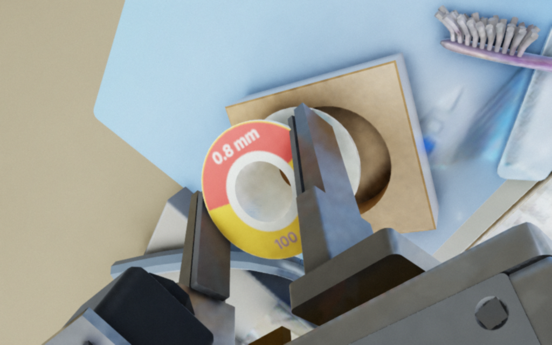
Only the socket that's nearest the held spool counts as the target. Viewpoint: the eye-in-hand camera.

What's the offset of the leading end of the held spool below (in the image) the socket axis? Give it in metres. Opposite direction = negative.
-0.0002
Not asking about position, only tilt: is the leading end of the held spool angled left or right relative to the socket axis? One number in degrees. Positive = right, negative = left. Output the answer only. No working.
3.5
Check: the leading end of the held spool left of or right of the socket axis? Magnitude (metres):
Left, 0.0105 m
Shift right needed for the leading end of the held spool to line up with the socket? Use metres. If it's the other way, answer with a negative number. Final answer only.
0.0105
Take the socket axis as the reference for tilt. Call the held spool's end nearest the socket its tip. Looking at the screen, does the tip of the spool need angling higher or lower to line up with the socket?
Higher
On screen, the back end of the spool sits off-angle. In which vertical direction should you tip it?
Down
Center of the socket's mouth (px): (329, 165)
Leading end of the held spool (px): (301, 166)
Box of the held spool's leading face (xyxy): [248, 106, 360, 223]
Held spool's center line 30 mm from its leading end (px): (272, 185)
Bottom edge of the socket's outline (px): (327, 218)
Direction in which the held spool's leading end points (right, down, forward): [0.40, -0.24, 0.88]
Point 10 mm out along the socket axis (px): (323, 173)
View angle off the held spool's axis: 25.1°
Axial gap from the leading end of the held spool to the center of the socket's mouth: 0.0062 m
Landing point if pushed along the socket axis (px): (306, 161)
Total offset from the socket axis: 0.0105 m
